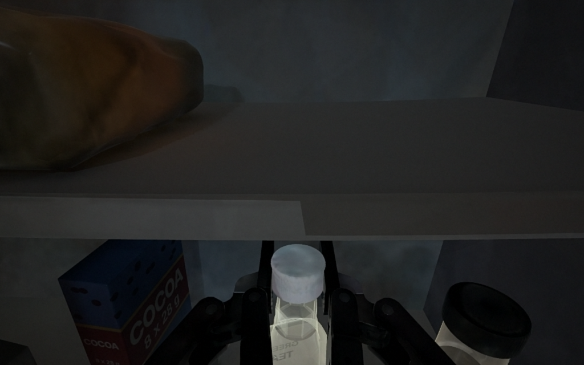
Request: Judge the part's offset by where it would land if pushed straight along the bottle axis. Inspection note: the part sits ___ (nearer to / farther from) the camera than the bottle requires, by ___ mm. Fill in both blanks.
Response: Farther from, 4 mm
